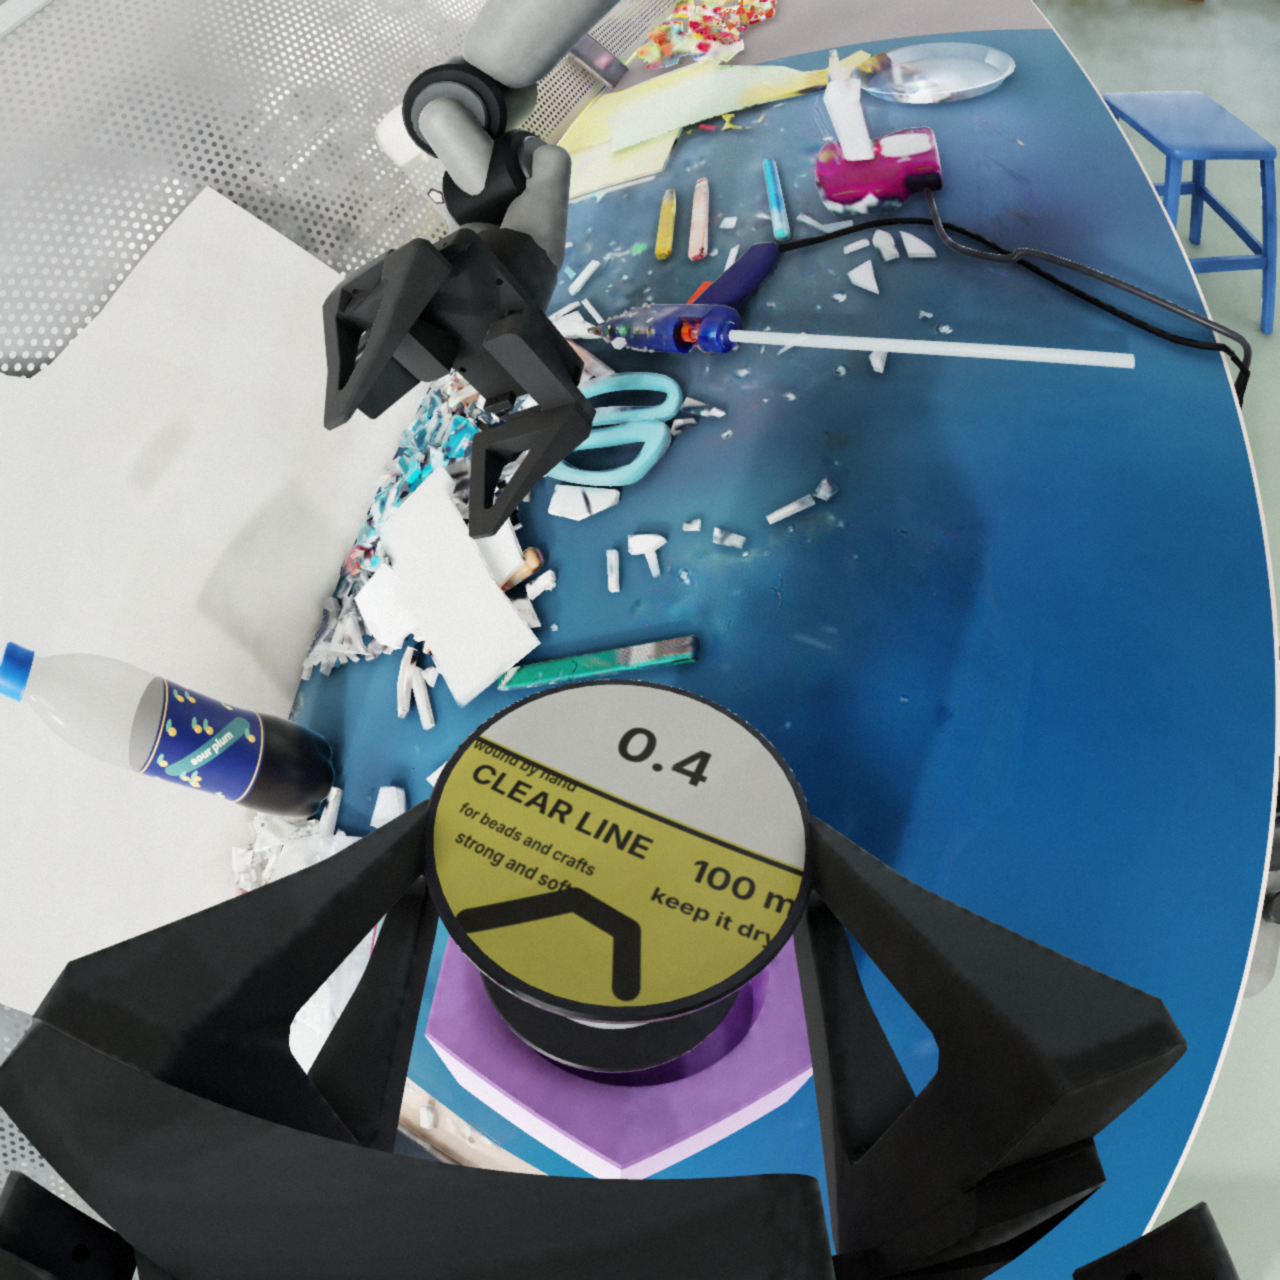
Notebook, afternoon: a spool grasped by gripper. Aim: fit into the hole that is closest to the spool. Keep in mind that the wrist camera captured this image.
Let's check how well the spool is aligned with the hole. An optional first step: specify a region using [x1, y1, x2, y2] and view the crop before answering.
[270, 640, 840, 1210]
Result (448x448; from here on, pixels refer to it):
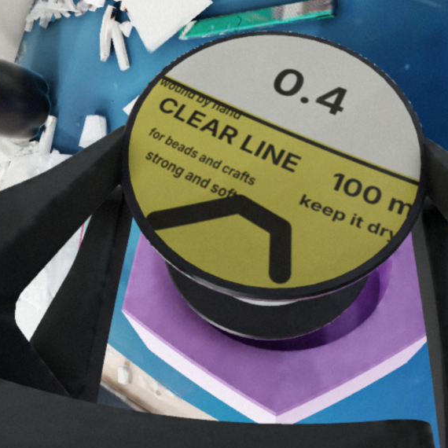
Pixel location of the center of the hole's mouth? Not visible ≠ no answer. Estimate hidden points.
x=284, y=249
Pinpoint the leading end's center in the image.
x=269, y=238
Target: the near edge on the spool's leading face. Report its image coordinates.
x=263, y=340
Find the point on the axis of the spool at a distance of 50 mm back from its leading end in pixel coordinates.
x=273, y=171
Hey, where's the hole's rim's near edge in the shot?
x=280, y=351
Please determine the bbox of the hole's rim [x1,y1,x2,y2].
[175, 166, 392, 350]
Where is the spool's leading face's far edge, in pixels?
x=274, y=149
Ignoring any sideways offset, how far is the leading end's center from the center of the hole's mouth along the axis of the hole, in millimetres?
7 mm
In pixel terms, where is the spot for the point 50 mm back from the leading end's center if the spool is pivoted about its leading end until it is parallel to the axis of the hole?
x=271, y=143
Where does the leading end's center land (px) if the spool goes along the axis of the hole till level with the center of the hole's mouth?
x=268, y=249
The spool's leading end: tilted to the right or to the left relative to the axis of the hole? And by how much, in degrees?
Left, 1°
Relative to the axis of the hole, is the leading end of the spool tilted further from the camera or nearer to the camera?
Further
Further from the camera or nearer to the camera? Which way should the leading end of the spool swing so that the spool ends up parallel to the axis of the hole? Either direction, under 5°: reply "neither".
Nearer
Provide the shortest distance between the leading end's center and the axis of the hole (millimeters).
5 mm
